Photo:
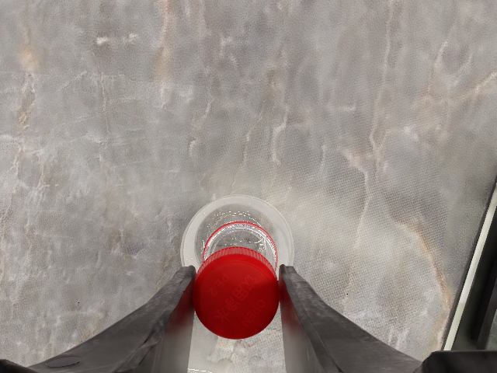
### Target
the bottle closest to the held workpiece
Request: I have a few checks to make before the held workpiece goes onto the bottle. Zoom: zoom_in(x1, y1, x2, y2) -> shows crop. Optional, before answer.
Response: zoom_in(120, 170, 320, 370)
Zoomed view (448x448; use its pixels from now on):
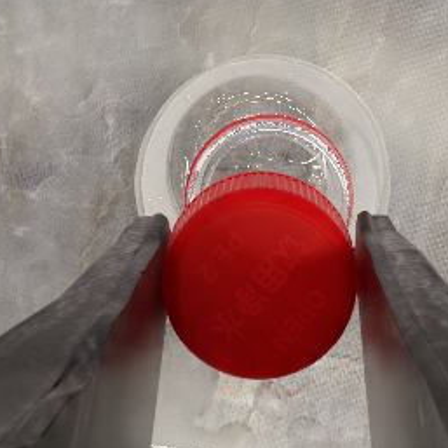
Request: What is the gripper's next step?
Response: Swing the held workpiece's back end 9 degrees up in the image, pivoting on its leading end. Shift the held workpiece 0.2 cm right and 0.9 cm up in the image. Then push it straight on.
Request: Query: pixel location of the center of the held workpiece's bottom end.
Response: (260, 264)
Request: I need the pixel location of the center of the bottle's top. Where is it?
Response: (270, 204)
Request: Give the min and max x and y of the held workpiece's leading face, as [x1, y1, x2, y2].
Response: [165, 170, 354, 356]
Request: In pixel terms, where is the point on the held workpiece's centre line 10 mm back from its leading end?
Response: (260, 284)
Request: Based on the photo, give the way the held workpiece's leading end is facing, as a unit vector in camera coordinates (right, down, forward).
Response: [-0.03, -0.06, 1.00]
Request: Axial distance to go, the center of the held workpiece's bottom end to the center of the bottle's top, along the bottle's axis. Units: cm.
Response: Unclear when looking along the axis: about 0 to 0.8 cm. A side view would help.
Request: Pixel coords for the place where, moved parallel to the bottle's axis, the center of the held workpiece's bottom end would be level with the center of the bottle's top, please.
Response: (260, 261)
